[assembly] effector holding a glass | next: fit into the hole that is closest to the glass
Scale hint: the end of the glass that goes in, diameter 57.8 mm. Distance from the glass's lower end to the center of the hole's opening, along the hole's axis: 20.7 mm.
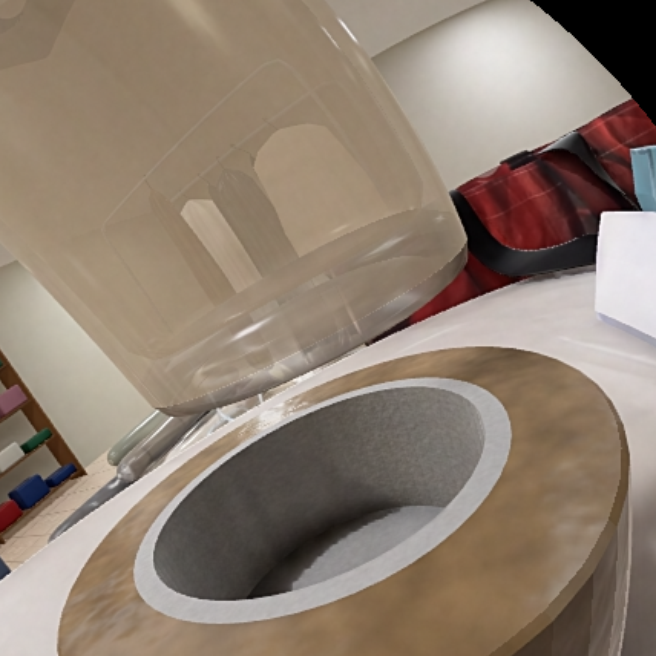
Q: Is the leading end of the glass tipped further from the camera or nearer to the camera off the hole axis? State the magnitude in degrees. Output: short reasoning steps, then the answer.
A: If it were straight, the glass would be seen about 83° from end-on
It's seen about 80° from end-on
Its rear end leans 83 - 80 = 3° nearer to the camera, so its leading end points further from the camera
Answer: further, 3°

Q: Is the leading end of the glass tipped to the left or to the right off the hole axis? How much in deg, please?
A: right, 2°
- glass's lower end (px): (310, 323)
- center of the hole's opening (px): (307, 471)
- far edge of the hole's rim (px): (293, 420)
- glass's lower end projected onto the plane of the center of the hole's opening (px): (367, 442)
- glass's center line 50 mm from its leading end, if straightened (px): (121, 64)
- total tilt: 4°
